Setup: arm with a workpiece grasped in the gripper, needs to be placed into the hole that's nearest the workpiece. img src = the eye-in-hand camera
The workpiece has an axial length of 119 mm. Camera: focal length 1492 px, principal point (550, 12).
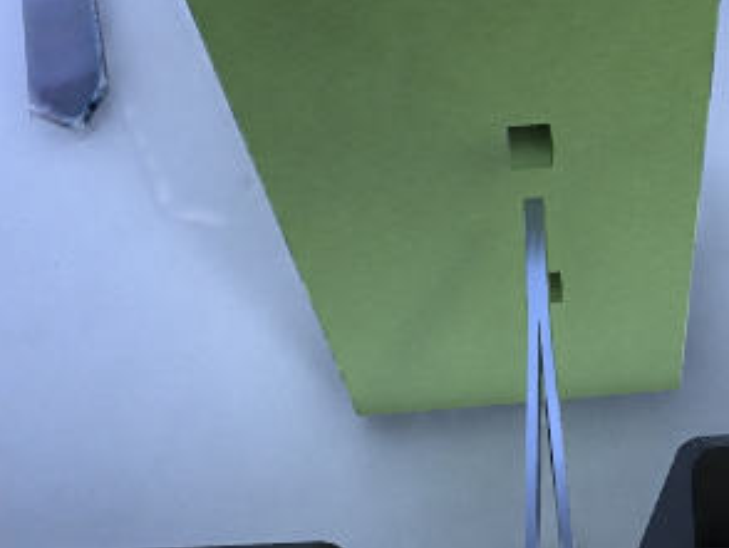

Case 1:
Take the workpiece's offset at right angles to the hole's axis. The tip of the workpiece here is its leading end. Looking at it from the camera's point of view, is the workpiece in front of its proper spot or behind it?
front

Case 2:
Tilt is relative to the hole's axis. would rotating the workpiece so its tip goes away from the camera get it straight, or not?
no
